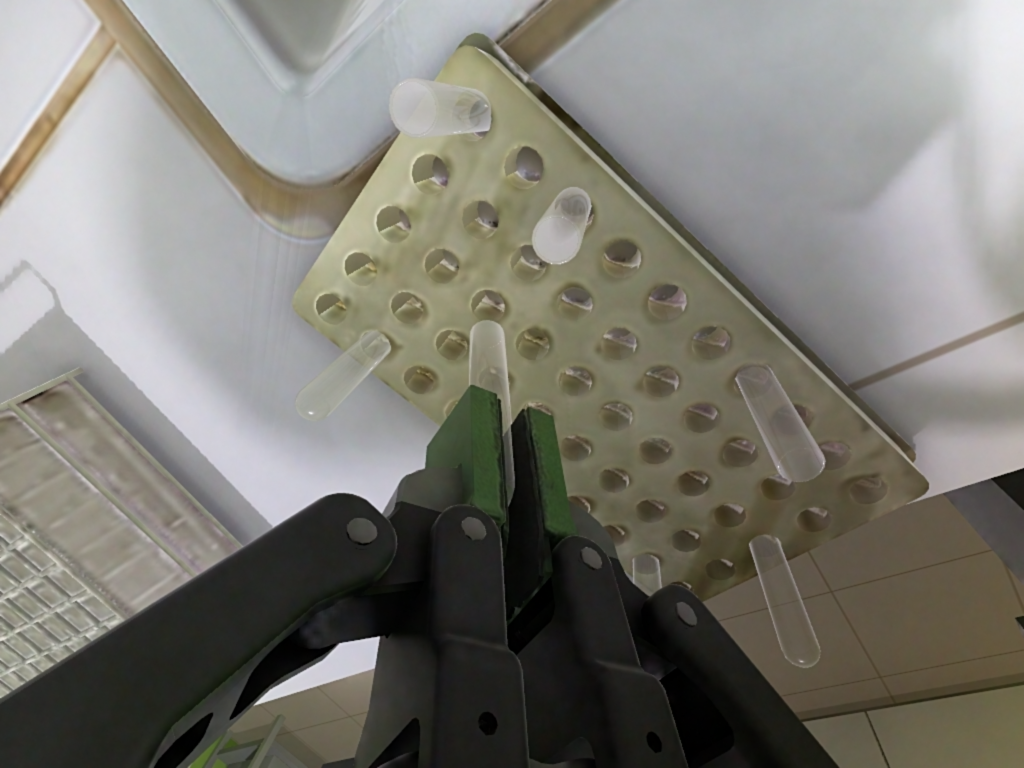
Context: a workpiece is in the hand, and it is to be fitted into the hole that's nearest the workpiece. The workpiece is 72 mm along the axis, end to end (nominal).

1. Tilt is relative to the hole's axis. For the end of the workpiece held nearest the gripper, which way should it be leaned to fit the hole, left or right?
left
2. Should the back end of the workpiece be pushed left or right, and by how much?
Left, 13°
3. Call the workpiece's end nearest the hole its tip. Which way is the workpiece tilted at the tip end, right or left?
Left
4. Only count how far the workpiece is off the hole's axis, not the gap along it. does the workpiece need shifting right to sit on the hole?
no
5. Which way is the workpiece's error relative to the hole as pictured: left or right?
Right
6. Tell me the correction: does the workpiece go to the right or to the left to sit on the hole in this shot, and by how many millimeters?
To the left, 3.2 millimeters
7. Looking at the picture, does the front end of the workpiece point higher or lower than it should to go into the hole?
higher
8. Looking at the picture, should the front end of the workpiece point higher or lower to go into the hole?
lower
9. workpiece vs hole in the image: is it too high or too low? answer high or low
low
